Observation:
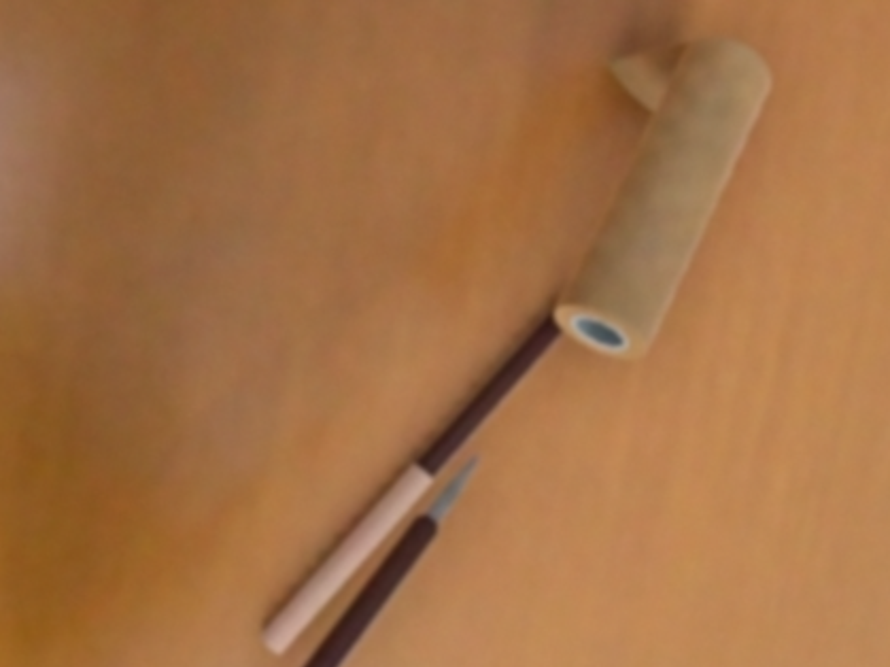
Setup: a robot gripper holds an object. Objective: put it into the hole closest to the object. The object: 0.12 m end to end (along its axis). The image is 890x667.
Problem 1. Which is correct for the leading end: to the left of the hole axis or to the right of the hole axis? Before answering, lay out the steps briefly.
Leading end at (479, 453), hole at (599, 332)
Gap along the axis ≈ 19.3 mm
Pushed straight in, it lands at (539, 333)
Its miss has a component of 52.9 px left
Scale that way ≈ 7.36 px/mm
Offset = 52.9 / 7.36 = 7.2 mm
=> Left

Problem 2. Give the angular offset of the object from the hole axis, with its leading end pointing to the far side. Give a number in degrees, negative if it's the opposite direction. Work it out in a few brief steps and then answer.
If it were straight, the object would be seen about 78° from end-on
It's seen about 77° from end-on
Its back end leans 78 - 77 = 1° to the near side, so its leading end points to the far side
=> 1

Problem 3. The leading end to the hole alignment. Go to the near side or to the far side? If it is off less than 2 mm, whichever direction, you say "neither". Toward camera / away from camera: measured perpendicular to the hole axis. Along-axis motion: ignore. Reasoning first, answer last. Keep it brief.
Leading end at (479, 453), hole at (599, 332)
Gap along the axis ≈ 19.3 mm
Pushed straight in, it lands at (539, 333)
Its miss has a component of 27.0 px to the far side
Scale that way ≈ 2.59 px/mm
Offset = 27.0 / 2.59 = 10.4 mm
=> Near side

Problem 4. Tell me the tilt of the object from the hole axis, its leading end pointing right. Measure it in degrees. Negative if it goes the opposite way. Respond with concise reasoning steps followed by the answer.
Leading end at (479, 453)
30 mm back along its center line: (341, 638)
If it were straight, that would be at (375, 659)
The difference has a component of 39.5 px left
At about 7.84 px/mm, that's 39.5 / 7.84 = 5.0 mm
Its back end leans asin(5.0 / 30) = 10° that way, so its leading end points right
=> 10
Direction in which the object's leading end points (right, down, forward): [0.58, -0.76, 0.28]
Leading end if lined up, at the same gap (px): (536, 463)
